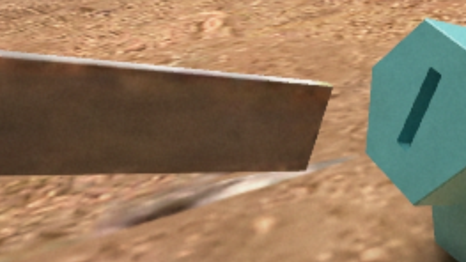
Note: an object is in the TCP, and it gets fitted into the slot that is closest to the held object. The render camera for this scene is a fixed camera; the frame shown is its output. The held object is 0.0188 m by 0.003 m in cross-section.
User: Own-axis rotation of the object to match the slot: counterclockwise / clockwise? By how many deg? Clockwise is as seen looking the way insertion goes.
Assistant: 7° clockwise
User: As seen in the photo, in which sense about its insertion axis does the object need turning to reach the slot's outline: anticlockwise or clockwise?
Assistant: clockwise
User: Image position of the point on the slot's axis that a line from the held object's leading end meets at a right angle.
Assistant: (322, 100)
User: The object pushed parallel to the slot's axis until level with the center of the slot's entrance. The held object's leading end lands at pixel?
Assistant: (414, 132)
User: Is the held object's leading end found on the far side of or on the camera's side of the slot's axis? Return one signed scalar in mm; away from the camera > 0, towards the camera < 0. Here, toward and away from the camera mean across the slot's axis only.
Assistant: 0.7
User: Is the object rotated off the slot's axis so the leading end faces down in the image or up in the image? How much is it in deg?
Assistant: 1° up
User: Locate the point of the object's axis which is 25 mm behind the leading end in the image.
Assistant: (196, 121)
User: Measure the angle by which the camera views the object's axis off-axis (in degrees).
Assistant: 56
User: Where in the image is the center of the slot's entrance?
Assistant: (418, 109)
